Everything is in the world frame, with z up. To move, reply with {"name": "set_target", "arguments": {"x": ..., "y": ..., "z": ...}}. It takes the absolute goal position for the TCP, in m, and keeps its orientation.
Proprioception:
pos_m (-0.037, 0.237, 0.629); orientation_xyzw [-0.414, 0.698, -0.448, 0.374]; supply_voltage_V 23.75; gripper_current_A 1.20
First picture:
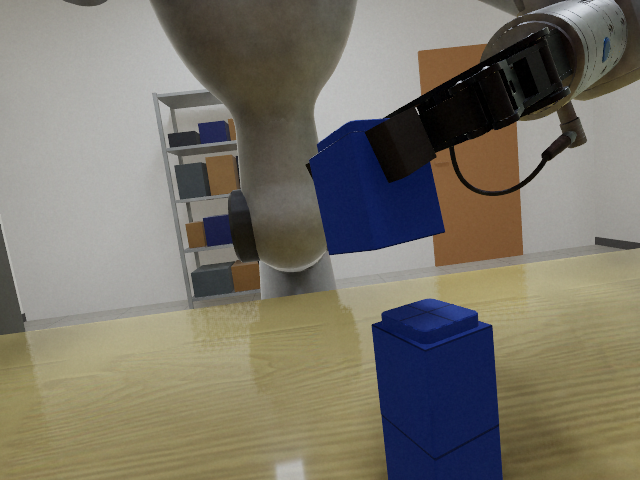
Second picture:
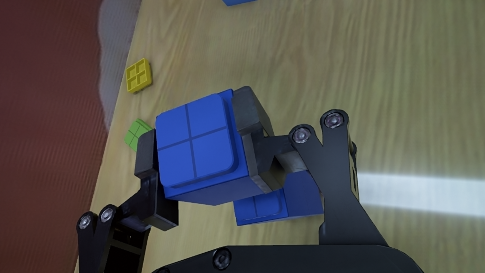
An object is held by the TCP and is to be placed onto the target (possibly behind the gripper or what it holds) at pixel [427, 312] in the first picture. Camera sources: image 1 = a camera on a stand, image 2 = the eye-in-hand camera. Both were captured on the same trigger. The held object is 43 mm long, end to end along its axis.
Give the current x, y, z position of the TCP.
(-0.037, 0.237, 0.629)
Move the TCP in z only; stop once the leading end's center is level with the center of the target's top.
{"name": "set_target", "arguments": {"x": -0.037, "y": 0.237, "z": 0.602}}
